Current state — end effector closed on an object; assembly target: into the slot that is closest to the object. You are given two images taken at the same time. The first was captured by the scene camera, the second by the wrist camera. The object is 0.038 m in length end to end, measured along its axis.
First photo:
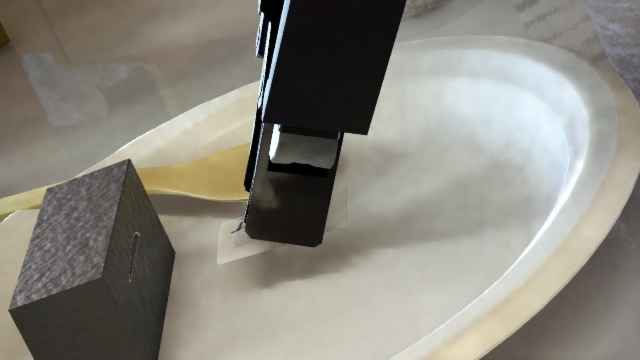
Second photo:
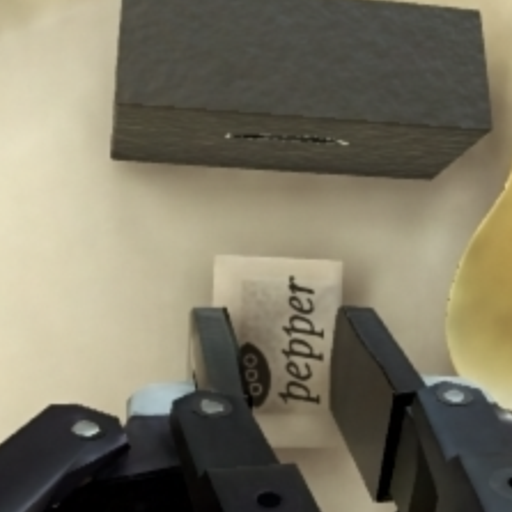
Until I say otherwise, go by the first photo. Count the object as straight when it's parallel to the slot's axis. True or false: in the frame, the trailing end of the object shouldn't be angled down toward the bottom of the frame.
True

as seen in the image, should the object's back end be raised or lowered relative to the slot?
it should be raised.

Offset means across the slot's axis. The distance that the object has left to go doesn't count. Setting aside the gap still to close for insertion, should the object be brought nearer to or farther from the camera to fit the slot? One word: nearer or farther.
nearer

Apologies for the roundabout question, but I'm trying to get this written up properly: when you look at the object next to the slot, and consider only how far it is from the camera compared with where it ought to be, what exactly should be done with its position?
Move it closer to the camera

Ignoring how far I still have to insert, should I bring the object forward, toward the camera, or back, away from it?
I should bring it forward.

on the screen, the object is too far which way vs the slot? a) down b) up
a

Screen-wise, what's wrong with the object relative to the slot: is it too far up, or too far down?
It's too far down on the screen.
